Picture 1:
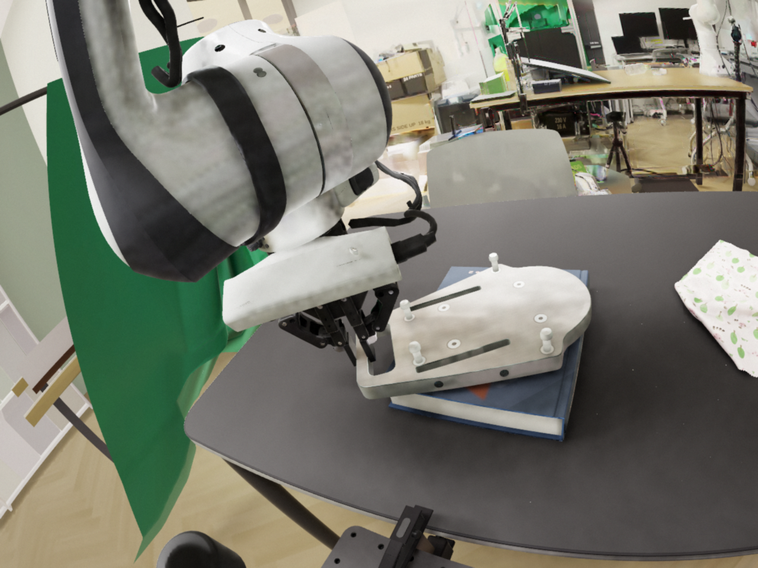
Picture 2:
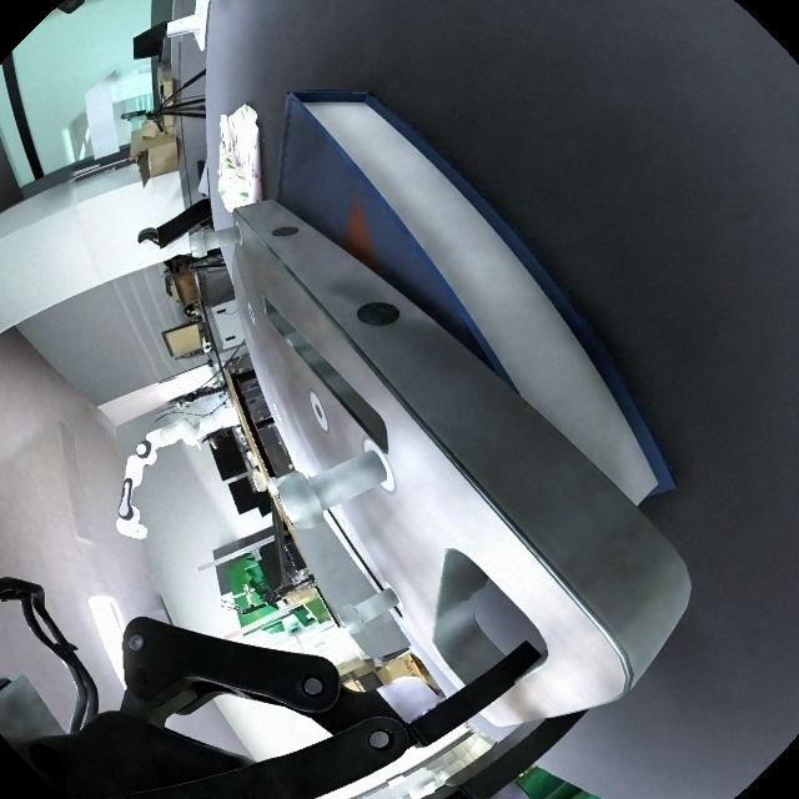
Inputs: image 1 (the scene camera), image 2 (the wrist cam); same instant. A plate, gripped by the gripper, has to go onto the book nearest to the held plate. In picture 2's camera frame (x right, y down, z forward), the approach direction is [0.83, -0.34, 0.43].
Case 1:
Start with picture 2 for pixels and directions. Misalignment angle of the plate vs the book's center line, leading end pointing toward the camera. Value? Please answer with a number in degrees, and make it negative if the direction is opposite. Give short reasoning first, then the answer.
If it were straight, the plate would be seen about 73° from end-on
It's seen about 74° from end-on
Its tail end leans 74 - 73 = 1° away from the camera, so its leading end points toward the camera
Answer: 1
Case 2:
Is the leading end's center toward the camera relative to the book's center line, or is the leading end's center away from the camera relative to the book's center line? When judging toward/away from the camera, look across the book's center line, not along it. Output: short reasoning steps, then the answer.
Picture 2: leading end at (345, 414), book at (340, 417)
Picture 1: leading end at (476, 331), book at (486, 322)
Let g be the gap along the axis, d the offset away from picture 2's camera, and s the offset downward in picture 2
s ≈ -0.4 mm
In picture 2 it looks -2.5 mm out along the axis: 0.96 g + 0.27 d = -2.5
In picture 1 it looks -13.8 mm across the axis (right is positive): 0.64 d - 0.77 s = -13.8
Solving: g = 3.6 mm, d = -22.0 mm
Answer: toward
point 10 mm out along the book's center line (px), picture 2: (323, 424)
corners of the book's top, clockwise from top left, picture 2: (298, 106), (610, 581), (372, 566), (279, 375)
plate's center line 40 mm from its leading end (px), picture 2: (264, 447)
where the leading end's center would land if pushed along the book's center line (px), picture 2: (351, 411)
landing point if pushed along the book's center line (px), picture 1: (477, 334)
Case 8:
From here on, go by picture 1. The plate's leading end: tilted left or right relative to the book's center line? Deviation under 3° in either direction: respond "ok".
ok
